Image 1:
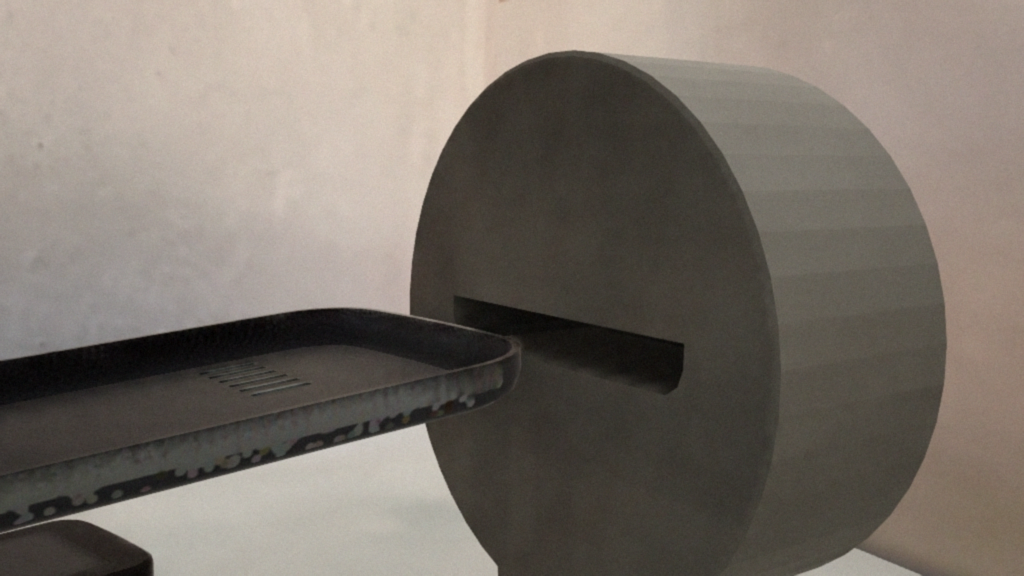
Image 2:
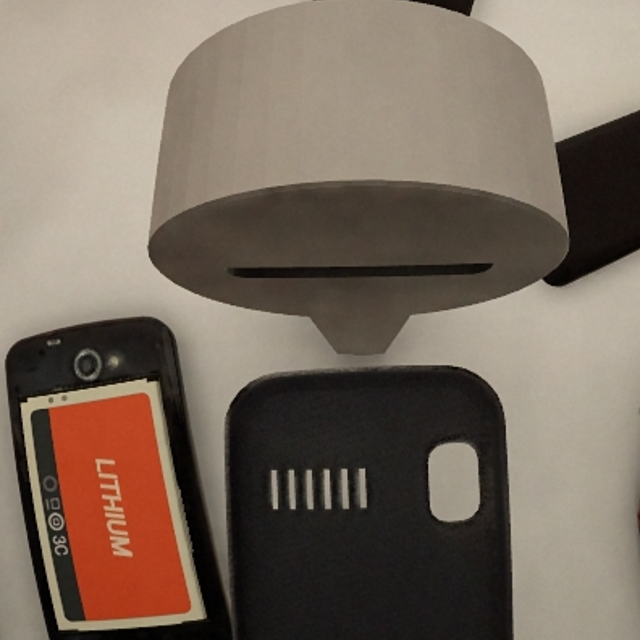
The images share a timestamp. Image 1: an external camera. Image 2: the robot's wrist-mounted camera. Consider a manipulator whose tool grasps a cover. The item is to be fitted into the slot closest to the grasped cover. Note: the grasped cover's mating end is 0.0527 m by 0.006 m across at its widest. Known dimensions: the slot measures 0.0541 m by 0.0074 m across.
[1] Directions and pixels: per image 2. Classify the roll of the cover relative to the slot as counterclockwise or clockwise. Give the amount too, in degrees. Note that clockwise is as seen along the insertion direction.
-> Counterclockwise, 1 degree

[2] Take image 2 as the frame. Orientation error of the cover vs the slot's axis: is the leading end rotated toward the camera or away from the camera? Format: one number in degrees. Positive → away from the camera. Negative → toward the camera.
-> -5

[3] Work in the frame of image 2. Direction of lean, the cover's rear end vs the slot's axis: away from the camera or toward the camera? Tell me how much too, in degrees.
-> Away, 5 degrees

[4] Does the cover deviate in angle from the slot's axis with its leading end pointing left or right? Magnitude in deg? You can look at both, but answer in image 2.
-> Left, 1 degree

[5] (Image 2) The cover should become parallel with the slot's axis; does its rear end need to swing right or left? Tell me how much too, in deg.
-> Left, 1 degree

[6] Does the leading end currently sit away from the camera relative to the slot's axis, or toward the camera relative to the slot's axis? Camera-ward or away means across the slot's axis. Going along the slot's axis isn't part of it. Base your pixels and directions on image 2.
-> Toward
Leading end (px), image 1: (440, 338)
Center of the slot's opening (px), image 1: (552, 340)
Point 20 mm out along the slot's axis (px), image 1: (438, 354)
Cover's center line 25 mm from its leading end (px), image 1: (272, 374)
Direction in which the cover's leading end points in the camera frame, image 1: [0.79, -0.15, 0.59]
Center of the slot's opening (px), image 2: (359, 271)
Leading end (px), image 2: (362, 367)
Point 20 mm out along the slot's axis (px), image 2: (360, 369)
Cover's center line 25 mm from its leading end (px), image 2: (367, 496)
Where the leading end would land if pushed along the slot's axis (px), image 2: (360, 268)
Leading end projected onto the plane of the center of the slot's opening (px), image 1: (554, 326)

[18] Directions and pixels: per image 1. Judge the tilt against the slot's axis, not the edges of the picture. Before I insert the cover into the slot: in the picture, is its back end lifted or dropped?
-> Dropped

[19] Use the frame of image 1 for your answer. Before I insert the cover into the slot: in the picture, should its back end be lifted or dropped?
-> Lifted
